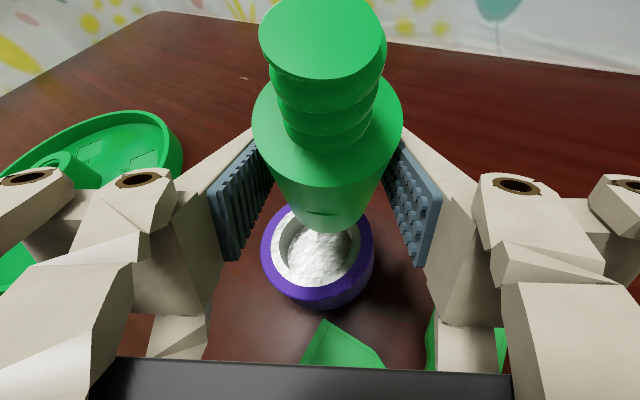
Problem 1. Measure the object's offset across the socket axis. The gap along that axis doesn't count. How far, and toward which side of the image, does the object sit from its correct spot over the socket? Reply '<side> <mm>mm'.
right 16.1mm

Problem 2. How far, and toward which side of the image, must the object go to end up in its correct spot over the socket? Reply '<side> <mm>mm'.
left 16.1mm

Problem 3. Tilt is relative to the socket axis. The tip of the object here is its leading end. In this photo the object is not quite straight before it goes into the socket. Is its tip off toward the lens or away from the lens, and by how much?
Away from the lens, 18.2°

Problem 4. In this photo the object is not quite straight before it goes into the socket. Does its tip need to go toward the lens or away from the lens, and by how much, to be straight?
Toward the lens, 18.2°

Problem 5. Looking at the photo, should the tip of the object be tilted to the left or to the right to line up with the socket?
To the right.

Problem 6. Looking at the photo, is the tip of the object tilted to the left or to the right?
To the left.

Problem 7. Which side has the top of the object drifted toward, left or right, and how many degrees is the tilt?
Right, 2.8°

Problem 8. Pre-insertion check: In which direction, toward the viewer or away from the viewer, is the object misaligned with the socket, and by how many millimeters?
Away from the viewer, 9.4 mm
